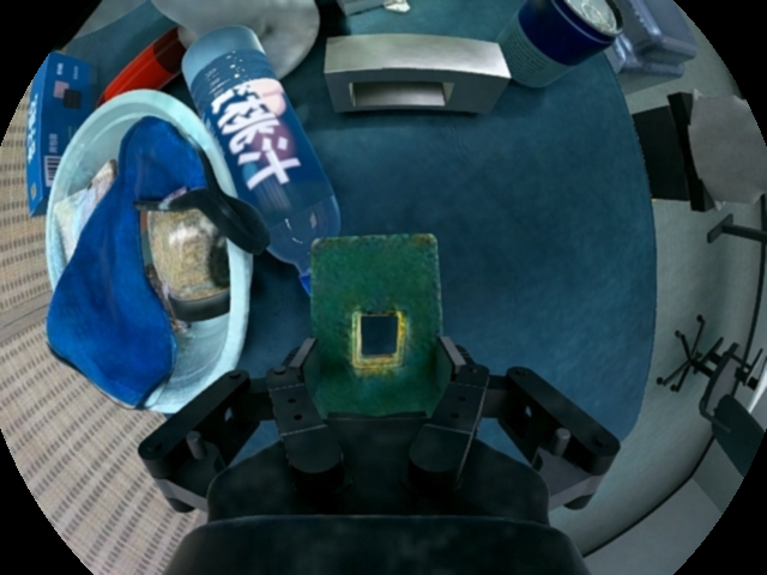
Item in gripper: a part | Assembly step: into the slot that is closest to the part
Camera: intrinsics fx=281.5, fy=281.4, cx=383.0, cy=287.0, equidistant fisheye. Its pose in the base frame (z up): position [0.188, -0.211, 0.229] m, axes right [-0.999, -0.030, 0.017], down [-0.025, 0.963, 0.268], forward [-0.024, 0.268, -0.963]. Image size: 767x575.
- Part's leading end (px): x=374, y=239
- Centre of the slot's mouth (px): x=401, y=93
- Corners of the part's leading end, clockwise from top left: x=313, y=236, x=434, y=232, x=427, y=243, x=323, y=247
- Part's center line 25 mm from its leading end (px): x=375, y=282
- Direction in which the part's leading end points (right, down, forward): [-0.03, -1.00, 0.08]
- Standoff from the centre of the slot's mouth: 107.4 mm
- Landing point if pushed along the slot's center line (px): x=368, y=93
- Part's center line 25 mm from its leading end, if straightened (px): x=376, y=282
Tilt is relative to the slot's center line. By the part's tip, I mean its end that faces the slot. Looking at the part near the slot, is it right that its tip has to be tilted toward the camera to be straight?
Yes
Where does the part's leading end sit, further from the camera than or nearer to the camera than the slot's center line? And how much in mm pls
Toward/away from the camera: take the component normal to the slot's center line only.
Nearer, 1.5 mm
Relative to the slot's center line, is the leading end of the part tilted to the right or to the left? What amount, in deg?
0°
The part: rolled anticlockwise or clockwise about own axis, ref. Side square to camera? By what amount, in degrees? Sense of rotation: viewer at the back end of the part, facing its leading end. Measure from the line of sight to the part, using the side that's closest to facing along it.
Anticlockwise, 1°
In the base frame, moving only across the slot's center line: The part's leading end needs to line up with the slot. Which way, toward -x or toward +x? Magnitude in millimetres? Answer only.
-x, 22.6 mm
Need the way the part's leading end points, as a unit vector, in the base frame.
[0.06, -0.94, -0.34]
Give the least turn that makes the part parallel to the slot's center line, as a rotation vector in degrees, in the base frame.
[-4, 0, 1]
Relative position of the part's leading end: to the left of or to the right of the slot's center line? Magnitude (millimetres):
Left, 22.6 mm
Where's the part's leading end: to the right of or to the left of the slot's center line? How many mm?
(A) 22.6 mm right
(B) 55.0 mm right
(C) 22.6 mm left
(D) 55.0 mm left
C
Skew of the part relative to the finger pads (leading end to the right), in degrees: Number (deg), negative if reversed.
-1
